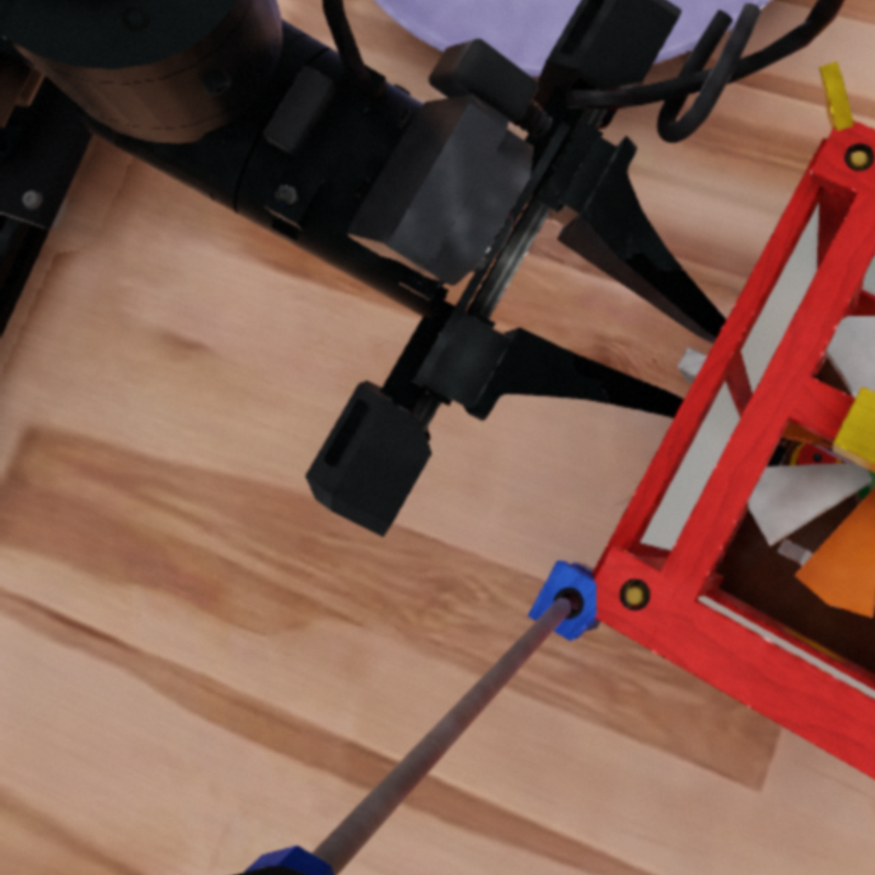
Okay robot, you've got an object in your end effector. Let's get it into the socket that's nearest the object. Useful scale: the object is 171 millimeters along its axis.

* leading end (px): (565, 602)
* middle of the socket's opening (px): (568, 603)
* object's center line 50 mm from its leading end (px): (504, 669)
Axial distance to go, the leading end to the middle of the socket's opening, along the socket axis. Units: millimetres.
Can't tell exactly when looking along the axis: roughly 0 to 12 mm. A side view would help.
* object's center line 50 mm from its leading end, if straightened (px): (509, 610)
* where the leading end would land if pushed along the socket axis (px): (569, 602)
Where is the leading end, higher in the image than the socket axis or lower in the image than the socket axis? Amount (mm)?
higher, 0.2 mm
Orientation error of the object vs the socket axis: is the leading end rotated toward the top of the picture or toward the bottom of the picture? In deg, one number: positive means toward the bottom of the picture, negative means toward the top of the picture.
-14
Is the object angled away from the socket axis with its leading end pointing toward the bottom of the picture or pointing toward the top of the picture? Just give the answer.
up
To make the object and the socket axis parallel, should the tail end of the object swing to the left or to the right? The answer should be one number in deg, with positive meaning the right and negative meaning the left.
+1
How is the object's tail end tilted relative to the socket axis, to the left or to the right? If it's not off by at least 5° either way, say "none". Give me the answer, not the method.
none
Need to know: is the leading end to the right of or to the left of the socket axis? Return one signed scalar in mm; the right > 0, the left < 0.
+0.1
